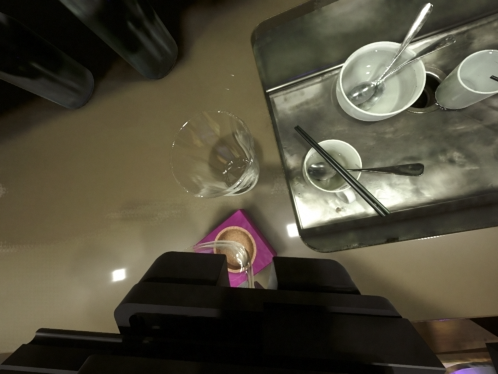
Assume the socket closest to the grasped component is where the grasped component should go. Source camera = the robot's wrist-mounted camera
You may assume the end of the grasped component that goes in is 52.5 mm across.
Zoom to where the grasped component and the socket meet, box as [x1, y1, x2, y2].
[160, 200, 260, 300]
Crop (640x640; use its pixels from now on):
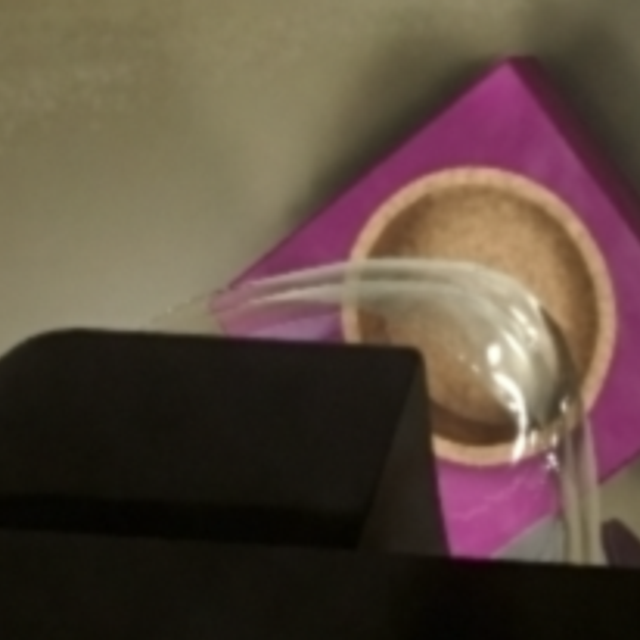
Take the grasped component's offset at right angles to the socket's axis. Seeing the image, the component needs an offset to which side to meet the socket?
The left
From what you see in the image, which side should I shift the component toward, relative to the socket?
The left
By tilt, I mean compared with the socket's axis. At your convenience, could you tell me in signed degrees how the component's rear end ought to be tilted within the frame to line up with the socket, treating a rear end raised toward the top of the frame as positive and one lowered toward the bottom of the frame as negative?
+3°
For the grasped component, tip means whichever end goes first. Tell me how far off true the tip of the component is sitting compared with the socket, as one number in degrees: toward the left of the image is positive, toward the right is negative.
3°
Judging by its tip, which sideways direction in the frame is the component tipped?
Left
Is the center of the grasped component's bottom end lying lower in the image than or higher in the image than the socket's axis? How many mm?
4 mm lower
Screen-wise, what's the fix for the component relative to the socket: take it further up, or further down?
Take it further up on the screen.
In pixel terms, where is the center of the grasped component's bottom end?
[457, 379]
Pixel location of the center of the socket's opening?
[474, 313]
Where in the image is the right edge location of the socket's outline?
[599, 320]
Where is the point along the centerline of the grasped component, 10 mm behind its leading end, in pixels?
[443, 400]
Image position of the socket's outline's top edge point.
[475, 183]
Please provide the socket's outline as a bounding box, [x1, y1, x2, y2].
[357, 184, 598, 445]
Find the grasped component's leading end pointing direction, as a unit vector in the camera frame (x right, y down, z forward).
[0.16, 0.06, 0.98]
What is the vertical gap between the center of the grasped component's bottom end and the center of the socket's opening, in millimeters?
31
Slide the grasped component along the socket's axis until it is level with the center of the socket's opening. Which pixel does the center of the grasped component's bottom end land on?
[503, 336]
